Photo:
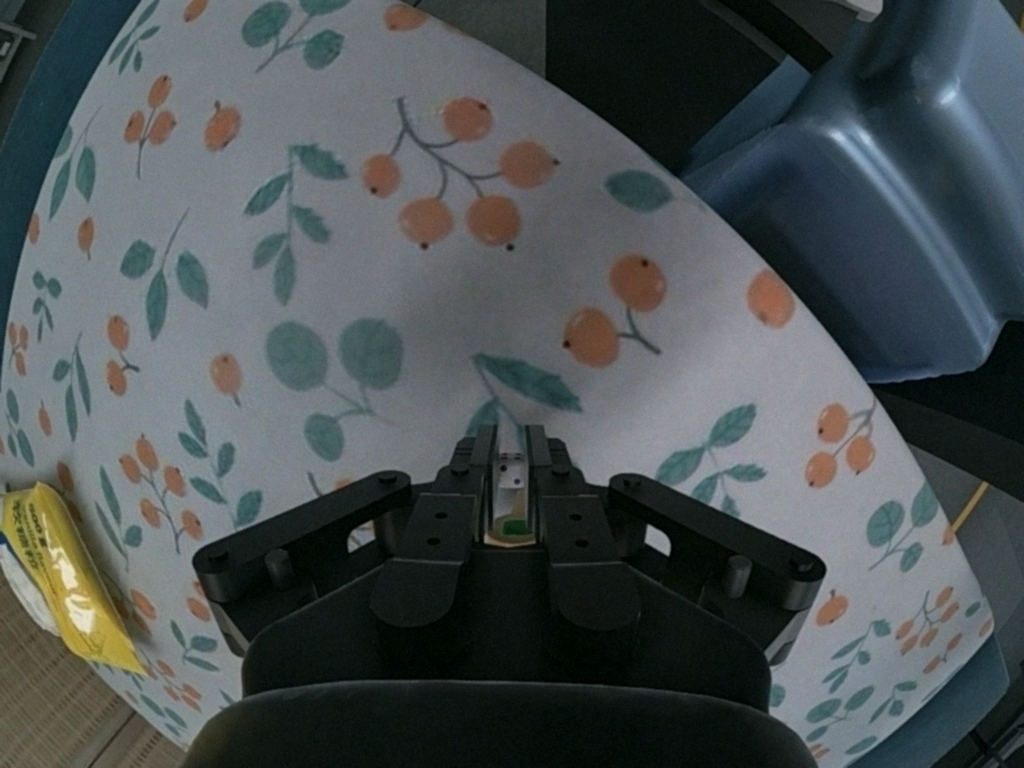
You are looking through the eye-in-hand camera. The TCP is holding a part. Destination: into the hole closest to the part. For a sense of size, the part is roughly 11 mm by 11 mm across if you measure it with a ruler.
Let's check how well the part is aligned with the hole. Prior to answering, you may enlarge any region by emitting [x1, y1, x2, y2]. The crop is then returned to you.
[450, 430, 560, 540]
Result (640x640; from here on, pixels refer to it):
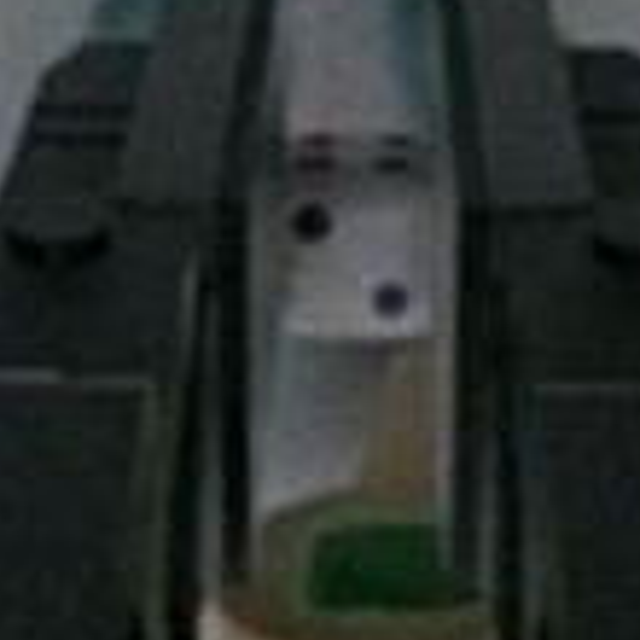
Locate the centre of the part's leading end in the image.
[354, 315]
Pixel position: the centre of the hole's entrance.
[398, 565]
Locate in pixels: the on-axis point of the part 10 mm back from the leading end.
[355, 166]
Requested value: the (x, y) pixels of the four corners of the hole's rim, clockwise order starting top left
[315, 525], [491, 519], [487, 608], [299, 614]
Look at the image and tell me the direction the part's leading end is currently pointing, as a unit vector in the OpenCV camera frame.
[-0.01, 0.99, 0.13]
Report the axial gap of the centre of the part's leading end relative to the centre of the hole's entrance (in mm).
15.8
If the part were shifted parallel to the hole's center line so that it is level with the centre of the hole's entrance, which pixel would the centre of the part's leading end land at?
[373, 532]
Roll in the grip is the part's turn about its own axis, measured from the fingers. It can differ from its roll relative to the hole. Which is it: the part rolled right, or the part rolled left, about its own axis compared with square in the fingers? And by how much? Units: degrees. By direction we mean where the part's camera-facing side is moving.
1.9 degrees left
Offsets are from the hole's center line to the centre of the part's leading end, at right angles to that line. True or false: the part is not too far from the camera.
False
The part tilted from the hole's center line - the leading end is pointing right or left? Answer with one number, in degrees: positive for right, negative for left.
-4.7
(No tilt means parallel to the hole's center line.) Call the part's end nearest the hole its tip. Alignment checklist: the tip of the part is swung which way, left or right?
left
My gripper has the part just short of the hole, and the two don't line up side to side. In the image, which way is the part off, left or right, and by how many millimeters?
Left, 1.5 mm
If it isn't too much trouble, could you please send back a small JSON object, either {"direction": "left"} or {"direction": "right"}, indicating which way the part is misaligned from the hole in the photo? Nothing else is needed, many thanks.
{"direction": "left"}
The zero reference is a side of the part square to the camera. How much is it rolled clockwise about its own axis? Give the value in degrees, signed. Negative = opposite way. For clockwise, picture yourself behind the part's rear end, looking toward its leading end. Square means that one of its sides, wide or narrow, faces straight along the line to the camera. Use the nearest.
2.4
